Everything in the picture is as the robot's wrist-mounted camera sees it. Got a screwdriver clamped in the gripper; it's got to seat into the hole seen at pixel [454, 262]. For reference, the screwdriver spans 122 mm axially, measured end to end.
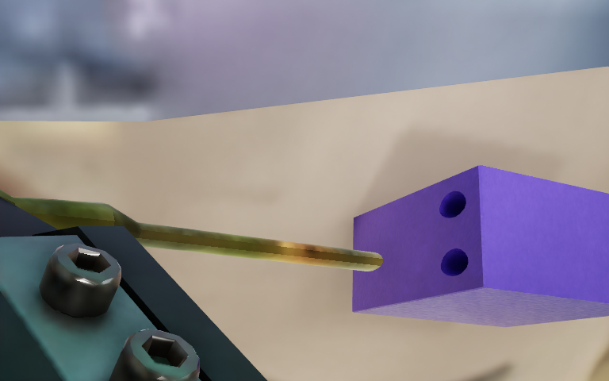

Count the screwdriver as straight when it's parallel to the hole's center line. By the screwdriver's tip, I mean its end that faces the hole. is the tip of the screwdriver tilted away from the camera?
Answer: yes
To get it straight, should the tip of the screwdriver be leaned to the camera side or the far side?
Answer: Lean it 13° to the camera side.
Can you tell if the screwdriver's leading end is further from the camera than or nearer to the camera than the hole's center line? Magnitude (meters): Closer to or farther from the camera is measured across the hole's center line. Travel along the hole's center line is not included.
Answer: nearer, 0.0039 m
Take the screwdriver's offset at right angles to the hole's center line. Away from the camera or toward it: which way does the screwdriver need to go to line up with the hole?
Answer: away
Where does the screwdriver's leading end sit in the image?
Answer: [371, 261]
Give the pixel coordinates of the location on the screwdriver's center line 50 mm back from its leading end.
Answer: [108, 228]
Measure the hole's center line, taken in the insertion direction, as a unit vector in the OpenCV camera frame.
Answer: [0.89, 0.16, 0.42]
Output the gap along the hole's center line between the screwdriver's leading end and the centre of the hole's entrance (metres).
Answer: 0.0213 m
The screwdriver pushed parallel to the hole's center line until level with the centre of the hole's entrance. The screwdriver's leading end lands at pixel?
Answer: [465, 274]
